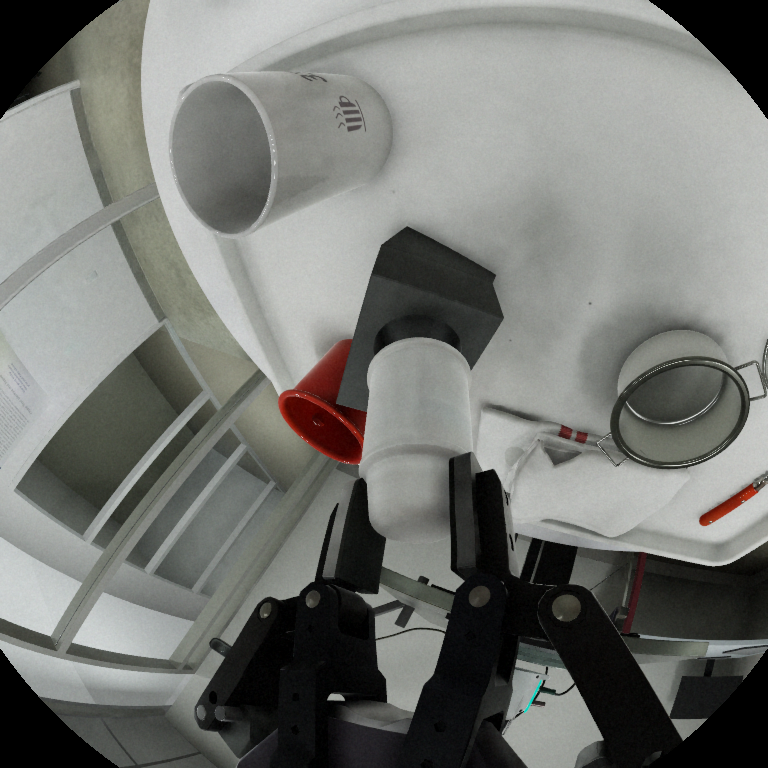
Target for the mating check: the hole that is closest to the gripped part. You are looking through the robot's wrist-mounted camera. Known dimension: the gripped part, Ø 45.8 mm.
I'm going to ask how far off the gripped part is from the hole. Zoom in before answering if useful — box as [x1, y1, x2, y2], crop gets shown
[190, 160, 630, 600]
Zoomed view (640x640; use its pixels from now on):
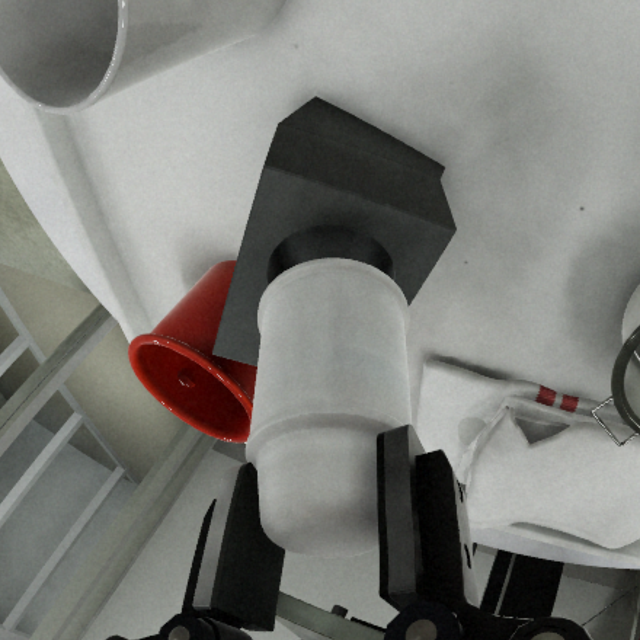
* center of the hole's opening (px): (330,278)
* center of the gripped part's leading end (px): (333,319)
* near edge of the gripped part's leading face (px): (337,257)
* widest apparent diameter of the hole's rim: 128 px
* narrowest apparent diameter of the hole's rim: 99 px
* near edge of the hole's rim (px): (333,224)
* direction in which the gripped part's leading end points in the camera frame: [0.09, -0.68, 0.73]
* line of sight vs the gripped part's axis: 42°
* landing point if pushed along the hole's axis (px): (336,255)
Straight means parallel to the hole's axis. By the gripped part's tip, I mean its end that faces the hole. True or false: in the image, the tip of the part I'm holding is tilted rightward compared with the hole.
False
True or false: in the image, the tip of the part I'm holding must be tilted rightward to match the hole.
True
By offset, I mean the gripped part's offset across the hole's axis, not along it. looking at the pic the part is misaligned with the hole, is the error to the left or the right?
to the right
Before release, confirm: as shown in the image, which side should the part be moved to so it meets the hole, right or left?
Left
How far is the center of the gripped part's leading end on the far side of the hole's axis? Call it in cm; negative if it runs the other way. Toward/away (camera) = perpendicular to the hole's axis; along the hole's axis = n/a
-1.1
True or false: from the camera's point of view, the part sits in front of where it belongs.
True
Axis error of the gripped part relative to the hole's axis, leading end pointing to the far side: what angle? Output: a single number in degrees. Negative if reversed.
3
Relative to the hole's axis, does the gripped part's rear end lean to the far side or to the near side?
near side
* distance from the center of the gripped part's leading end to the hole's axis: 1.1 cm
